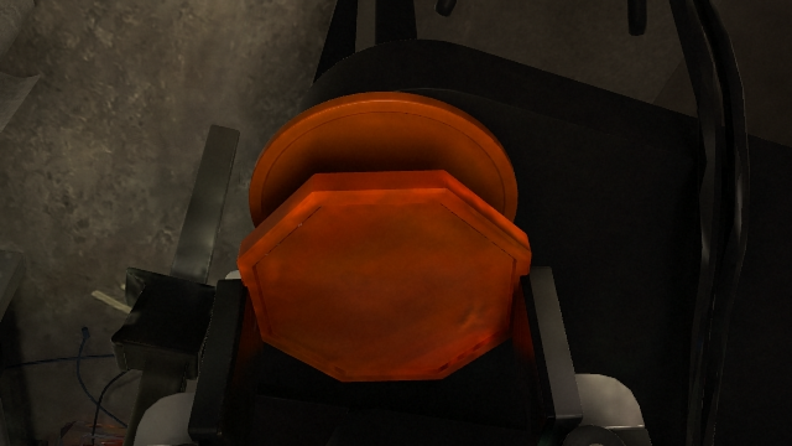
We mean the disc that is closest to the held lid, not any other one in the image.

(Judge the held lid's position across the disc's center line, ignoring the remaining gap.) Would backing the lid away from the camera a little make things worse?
Yes
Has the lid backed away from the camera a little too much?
Yes
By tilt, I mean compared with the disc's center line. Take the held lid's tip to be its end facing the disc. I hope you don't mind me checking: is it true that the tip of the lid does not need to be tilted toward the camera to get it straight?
No
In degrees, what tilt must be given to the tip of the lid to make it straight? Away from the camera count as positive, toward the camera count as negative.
-3°
